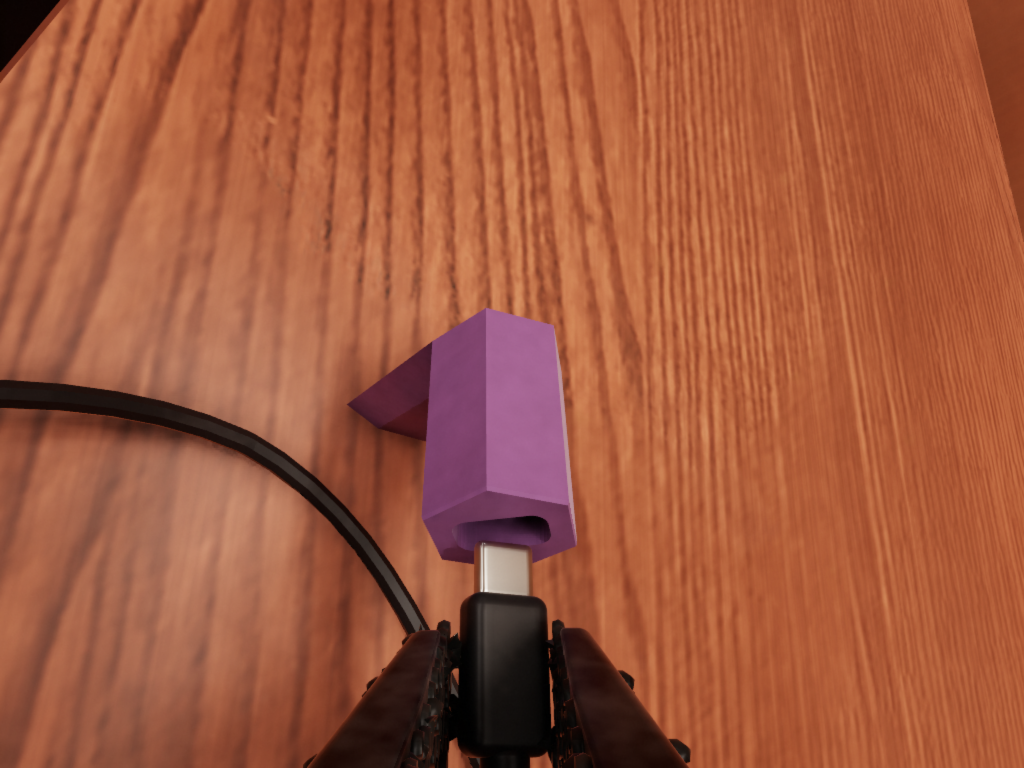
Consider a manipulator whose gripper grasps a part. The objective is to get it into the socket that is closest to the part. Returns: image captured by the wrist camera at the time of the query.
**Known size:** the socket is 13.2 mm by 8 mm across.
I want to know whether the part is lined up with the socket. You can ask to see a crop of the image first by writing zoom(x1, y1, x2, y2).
zoom(260, 328, 700, 768)
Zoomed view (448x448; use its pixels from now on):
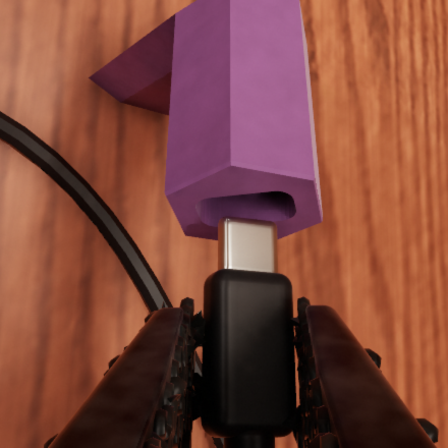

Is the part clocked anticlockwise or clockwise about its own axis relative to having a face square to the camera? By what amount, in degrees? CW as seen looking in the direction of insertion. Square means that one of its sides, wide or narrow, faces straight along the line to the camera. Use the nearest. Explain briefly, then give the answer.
Across its leading end, its midline runs from [219, 215] to [275, 222]
Square to the camera, that would run from [217, 219] to [278, 218]
So it's rolled about 24° clockwise
Answer: clockwise, 24°

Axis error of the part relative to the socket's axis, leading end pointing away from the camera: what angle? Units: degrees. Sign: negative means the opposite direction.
-13

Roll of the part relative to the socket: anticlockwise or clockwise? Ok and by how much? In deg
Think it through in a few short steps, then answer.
Across its leading end, its midline runs from [219, 215] to [275, 222]
Matched to the socket, that would run from [217, 220] to [278, 217]
So it's rolled about 34° clockwise
Answer: clockwise, 34°

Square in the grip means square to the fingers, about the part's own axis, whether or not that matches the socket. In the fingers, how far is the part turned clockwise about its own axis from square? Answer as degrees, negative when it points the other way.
25

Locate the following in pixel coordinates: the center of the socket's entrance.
[246, 209]

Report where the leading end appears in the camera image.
[247, 219]

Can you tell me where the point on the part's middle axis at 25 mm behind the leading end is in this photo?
[249, 428]

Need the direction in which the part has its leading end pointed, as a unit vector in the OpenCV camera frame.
[-0.01, -0.88, 0.47]

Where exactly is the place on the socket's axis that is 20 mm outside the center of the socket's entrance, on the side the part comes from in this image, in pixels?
[248, 361]

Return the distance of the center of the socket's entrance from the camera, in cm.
10.4 cm

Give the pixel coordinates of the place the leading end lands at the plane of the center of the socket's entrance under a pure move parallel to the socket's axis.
[247, 209]

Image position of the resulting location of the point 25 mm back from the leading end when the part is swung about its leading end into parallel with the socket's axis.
[251, 420]
